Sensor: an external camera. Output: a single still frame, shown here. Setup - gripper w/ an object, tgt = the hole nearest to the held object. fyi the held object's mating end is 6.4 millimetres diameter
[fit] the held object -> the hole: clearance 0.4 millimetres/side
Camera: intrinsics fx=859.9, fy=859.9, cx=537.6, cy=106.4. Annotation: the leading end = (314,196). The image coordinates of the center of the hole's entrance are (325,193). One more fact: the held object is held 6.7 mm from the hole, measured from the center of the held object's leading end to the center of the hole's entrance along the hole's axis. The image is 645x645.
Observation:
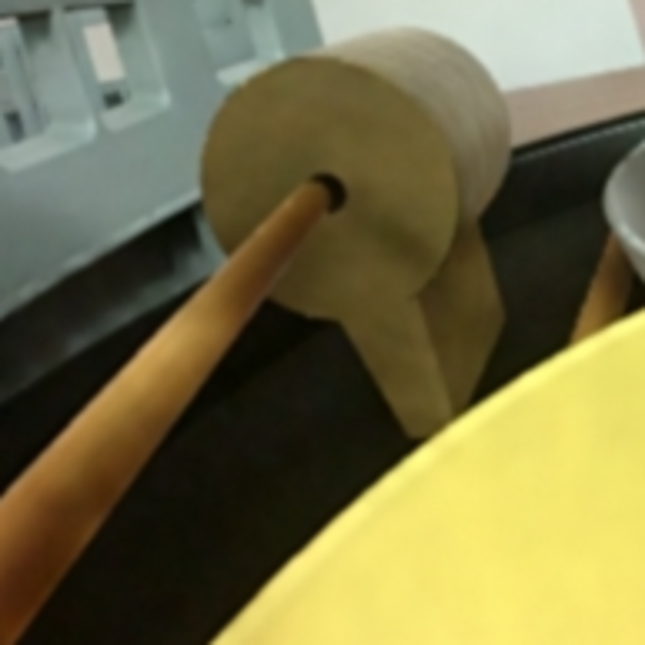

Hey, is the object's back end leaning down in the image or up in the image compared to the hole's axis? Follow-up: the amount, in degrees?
2° down
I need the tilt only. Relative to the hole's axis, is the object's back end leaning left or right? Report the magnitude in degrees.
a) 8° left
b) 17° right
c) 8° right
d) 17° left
c
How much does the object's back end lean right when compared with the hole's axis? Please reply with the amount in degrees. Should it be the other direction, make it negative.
8
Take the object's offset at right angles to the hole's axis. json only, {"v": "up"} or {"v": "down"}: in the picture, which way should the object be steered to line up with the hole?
{"v": "down"}
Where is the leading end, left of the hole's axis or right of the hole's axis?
right
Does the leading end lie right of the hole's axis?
yes
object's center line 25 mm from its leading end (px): (260,261)
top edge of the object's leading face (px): (313,179)
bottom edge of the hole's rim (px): (326,214)
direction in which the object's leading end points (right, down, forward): [0.03, -0.24, 0.97]
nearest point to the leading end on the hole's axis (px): (308,206)
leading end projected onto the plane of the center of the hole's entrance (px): (331,184)
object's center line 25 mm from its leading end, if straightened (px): (235,254)
